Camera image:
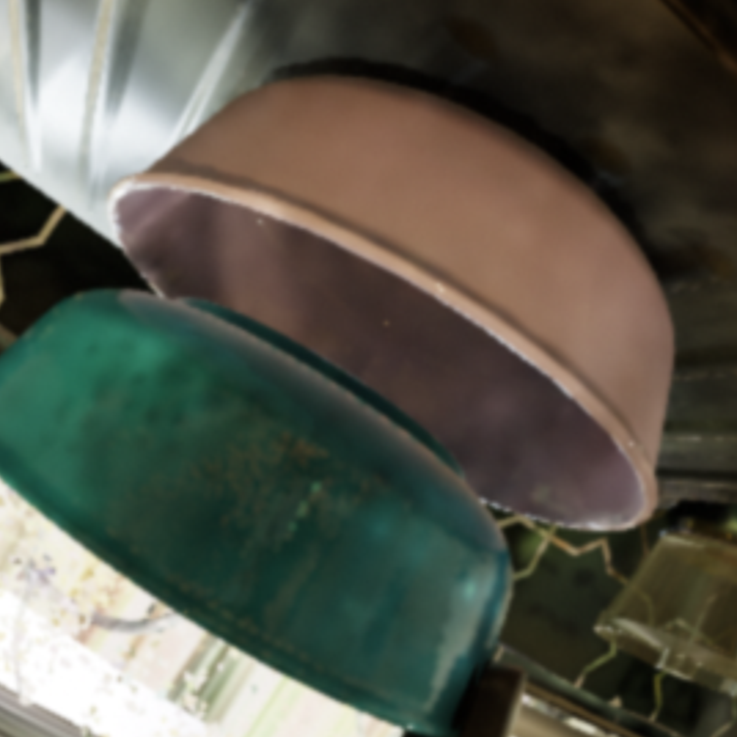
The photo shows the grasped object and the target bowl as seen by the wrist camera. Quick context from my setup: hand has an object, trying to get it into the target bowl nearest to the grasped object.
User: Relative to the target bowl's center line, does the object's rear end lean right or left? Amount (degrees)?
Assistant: left, 1.2 degrees
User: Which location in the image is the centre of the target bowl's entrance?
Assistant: [362, 380]
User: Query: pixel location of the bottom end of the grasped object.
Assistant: [316, 396]
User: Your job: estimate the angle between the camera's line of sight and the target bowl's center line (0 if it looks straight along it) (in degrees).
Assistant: 76.2 degrees
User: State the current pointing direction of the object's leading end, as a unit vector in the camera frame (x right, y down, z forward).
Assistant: [0.53, -0.81, 0.27]
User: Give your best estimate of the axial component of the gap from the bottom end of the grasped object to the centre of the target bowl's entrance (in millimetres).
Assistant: 5.6 mm
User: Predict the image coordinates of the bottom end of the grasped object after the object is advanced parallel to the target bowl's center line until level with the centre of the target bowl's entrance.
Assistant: [331, 373]
